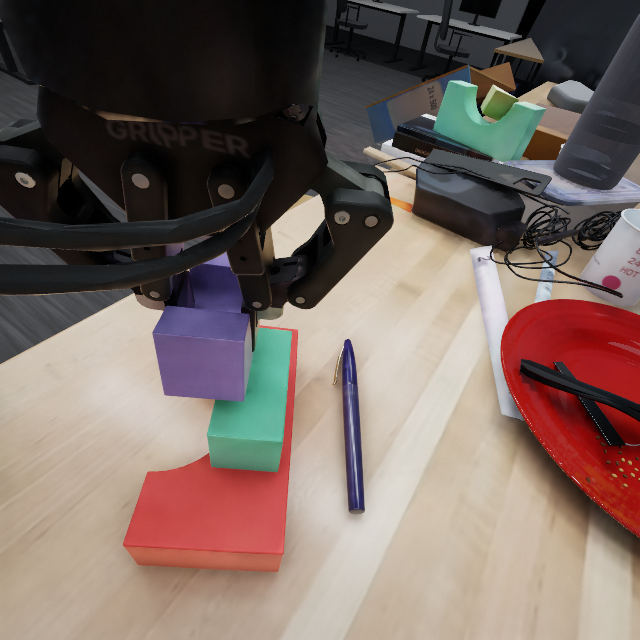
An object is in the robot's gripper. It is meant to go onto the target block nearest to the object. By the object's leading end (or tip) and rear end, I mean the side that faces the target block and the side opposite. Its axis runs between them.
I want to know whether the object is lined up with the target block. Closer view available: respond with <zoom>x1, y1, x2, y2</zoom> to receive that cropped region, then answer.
<zoom>60, 220, 340, 500</zoom>
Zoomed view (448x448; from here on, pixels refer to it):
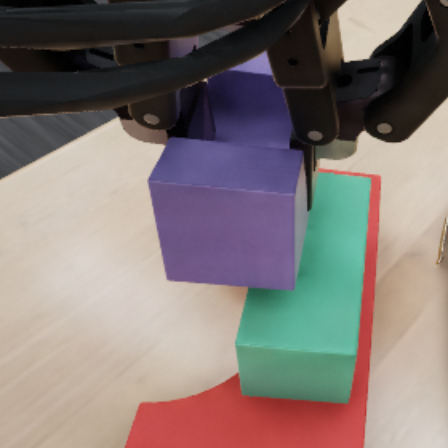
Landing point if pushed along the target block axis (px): (257, 217)
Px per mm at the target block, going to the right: 2.9
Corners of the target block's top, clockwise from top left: (276, 165), (372, 175), (358, 354), (233, 345)
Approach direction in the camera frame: [-0.14, 0.71, 0.69]
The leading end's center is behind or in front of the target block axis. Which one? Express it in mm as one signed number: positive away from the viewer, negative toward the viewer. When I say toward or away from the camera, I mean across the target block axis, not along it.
15
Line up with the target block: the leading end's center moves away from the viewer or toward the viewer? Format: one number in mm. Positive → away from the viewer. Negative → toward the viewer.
-15
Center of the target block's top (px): (312, 248)
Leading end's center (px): (256, 200)
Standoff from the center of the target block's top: 9 mm
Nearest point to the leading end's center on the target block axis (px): (313, 231)
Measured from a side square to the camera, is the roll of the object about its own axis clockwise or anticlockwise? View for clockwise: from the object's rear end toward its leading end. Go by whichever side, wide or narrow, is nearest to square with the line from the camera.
Clockwise
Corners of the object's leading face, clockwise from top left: (226, 131), (322, 140), (295, 292), (165, 282)
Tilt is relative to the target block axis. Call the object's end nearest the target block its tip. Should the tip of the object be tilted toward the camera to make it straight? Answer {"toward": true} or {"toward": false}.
{"toward": false}
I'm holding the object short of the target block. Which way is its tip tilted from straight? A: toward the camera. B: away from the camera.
A
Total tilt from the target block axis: 6 degrees
